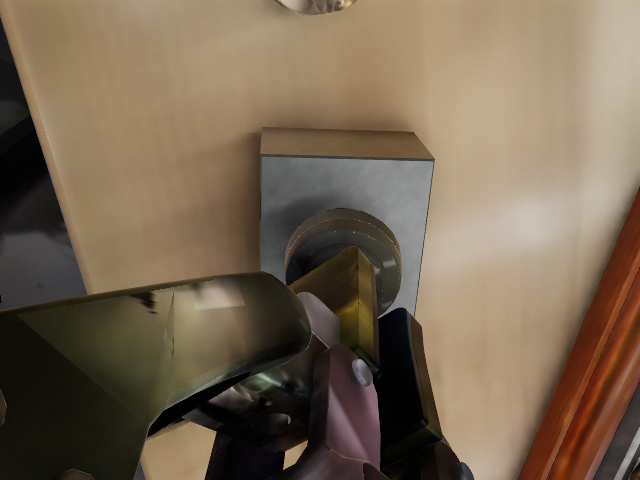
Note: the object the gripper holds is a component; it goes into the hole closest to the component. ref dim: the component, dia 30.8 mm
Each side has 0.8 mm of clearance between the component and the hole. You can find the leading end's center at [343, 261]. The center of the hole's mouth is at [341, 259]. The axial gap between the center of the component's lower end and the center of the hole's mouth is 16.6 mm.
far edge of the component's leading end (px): [353, 308]
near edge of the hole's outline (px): [330, 209]
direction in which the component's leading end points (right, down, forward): [0.03, -0.47, 0.88]
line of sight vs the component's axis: 29.8°
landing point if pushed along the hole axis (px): [337, 236]
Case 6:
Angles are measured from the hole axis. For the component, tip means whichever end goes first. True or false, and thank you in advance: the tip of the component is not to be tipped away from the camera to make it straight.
False
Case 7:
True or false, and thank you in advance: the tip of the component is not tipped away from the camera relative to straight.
True
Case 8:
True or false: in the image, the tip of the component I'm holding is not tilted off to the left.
True
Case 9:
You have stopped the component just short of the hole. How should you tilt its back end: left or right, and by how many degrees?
Right, 6.1°
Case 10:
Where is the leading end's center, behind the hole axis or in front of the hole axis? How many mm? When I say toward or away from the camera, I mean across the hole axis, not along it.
7.6 mm in front
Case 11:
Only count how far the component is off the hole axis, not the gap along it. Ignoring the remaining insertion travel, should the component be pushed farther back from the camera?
Yes.
